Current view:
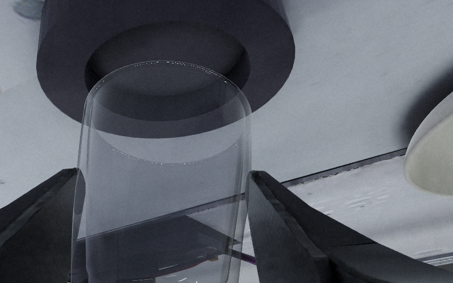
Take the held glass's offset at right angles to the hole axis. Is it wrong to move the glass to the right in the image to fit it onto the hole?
No
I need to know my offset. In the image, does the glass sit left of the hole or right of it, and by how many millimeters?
Left of it, 2 mm
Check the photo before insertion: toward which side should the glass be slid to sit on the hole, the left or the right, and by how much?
The right, 2 mm
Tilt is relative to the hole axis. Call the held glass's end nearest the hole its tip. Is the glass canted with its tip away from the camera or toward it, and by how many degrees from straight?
Tip away from the camera, 8°
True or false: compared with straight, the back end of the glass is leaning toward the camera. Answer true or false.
true
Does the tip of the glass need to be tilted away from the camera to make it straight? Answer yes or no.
no
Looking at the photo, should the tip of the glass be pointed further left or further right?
It should be pointed further left.
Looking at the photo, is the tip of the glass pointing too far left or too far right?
It's pointing too far right.
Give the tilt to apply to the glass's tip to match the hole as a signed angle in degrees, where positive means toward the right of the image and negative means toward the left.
-7°
